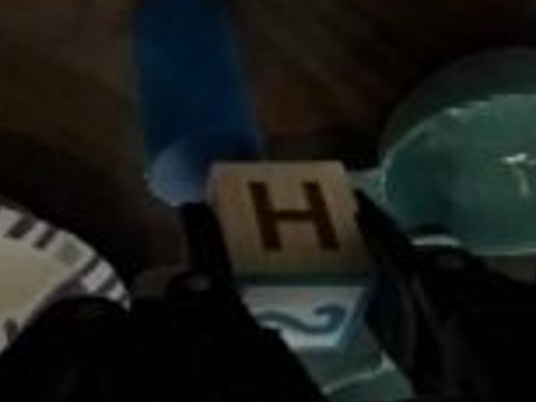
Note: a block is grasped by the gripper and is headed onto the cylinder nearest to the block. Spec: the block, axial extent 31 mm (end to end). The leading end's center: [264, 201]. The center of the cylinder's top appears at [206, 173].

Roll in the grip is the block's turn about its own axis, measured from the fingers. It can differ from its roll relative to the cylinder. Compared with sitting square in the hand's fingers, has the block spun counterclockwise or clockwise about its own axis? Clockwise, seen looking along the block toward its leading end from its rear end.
clockwise

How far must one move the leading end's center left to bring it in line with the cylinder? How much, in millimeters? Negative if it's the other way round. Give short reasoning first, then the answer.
Leading end at [264, 201], cylinder at [206, 173]
Gap along the axis ≈ 8.2 mm
Pushed straight on, it lands at [257, 175]
Its miss has a component of 50.3 px right
Scale that way ≈ 4.14 px/mm
Offset = 50.3 / 4.14 = 12.1 mm
Answer: 12.1

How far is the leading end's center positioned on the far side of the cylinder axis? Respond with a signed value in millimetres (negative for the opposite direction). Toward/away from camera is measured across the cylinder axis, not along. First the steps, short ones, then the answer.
Leading end at [264, 201], cylinder at [206, 173]
Gap along the axis ≈ 8.2 mm
Pushed straight on, it lands at [257, 175]
Its miss has a component of 11.6 px farther from the camera
Scale that way ≈ 2.6 px/mm
Offset = 11.6 / 2.6 = 4.5 mm
Answer: 4.5

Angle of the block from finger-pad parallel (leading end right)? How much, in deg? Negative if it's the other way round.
0
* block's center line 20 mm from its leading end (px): [282, 273]
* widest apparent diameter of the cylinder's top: 120 px
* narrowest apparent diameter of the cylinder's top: 76 px
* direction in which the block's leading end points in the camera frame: [-0.07, -0.70, 0.71]
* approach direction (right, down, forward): [-0.07, -0.71, 0.70]
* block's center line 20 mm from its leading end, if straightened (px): [281, 274]
